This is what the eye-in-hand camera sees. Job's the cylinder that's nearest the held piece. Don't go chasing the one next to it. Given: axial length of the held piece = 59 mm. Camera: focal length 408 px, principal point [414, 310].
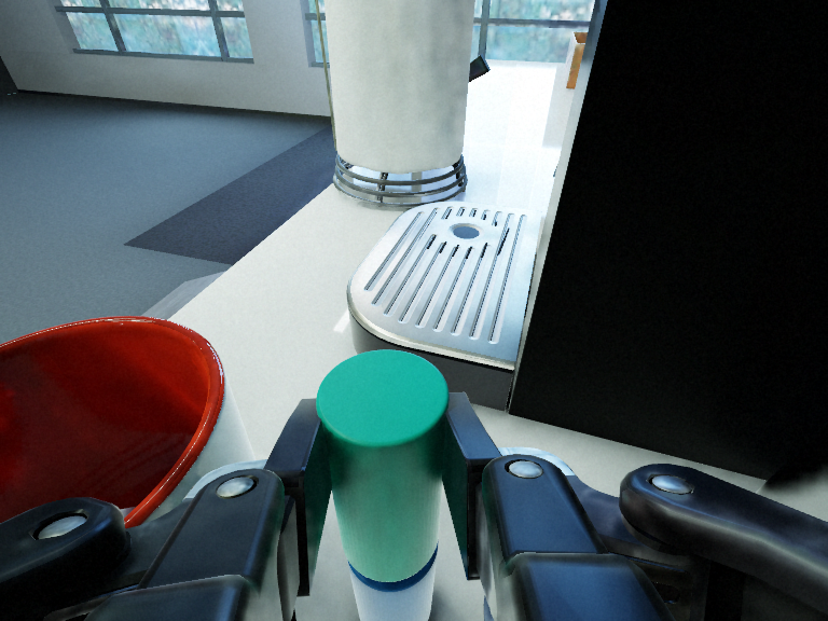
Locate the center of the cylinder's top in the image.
[391, 536]
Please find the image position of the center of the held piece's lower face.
[390, 529]
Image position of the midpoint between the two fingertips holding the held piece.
[384, 429]
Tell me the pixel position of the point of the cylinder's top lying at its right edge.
[438, 531]
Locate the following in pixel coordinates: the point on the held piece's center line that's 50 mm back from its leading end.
[384, 417]
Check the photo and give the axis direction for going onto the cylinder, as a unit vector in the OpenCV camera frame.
[-0.01, 0.78, 0.62]
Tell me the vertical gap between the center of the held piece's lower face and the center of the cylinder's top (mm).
7 mm
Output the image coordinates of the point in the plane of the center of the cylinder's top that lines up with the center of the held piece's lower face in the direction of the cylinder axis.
[390, 539]
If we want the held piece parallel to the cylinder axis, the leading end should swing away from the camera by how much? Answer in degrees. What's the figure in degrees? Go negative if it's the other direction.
4
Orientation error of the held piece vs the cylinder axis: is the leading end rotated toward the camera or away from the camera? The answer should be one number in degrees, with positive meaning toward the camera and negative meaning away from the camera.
4
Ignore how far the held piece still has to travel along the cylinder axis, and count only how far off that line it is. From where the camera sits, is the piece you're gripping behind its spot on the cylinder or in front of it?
In front
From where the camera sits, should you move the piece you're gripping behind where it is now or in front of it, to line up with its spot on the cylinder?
Behind
